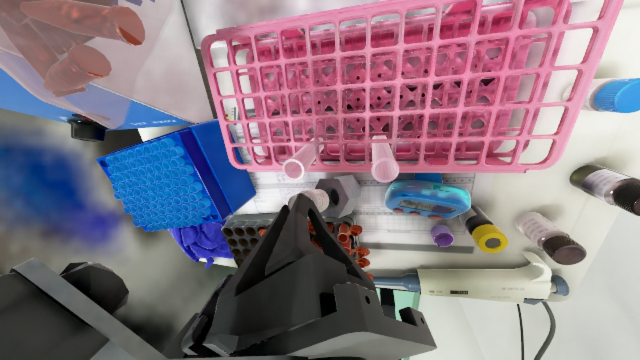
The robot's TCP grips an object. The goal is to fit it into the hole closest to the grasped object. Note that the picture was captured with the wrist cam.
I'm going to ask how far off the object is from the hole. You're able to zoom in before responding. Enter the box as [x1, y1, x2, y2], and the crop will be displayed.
[270, 150, 370, 250]
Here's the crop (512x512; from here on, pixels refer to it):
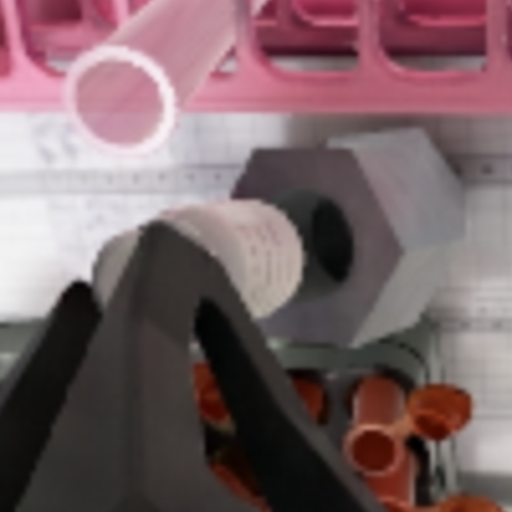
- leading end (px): (253, 256)
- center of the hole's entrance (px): (301, 245)
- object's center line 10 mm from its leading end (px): (229, 261)
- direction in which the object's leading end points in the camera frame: [0.45, 0.00, 0.89]
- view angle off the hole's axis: 29.1°
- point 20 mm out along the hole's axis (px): (249, 254)
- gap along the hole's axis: 12.3 mm
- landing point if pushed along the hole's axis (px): (285, 250)

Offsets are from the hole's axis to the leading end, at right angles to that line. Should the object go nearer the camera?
Yes

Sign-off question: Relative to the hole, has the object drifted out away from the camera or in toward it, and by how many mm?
Out away from the camera, 3.8 mm
